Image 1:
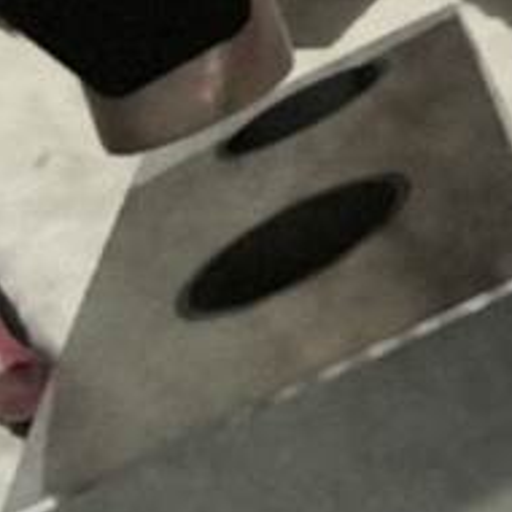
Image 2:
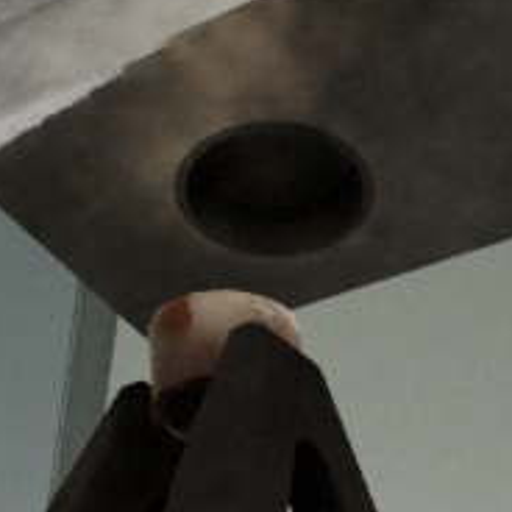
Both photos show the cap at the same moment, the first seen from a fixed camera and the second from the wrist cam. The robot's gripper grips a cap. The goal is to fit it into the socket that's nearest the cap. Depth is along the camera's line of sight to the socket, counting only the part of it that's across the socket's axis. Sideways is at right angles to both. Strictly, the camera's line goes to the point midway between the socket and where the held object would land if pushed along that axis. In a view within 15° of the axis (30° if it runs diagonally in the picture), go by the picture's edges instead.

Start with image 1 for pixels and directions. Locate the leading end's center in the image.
(201, 107)

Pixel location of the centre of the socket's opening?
(290, 243)

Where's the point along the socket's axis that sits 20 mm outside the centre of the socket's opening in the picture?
(199, 76)

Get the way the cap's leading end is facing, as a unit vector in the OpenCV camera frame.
[0.33, 0.87, 0.37]

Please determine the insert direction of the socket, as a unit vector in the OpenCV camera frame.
[0.40, 0.85, 0.35]

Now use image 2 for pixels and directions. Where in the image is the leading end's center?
(224, 329)

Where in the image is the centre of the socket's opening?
(275, 194)

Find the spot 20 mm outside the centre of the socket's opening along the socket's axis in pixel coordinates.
(280, 317)

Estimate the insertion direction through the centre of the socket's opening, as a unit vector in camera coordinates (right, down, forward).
[-0.02, -0.87, 0.49]

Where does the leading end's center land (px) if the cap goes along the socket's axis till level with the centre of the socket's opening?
(222, 216)

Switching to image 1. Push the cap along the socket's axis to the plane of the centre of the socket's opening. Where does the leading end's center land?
(292, 272)

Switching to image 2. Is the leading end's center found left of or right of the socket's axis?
Left

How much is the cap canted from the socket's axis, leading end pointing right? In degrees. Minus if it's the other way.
-0.7

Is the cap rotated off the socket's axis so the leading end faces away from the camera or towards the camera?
Towards

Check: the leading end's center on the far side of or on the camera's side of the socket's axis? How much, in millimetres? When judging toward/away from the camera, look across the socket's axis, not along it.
Far side, 4 mm
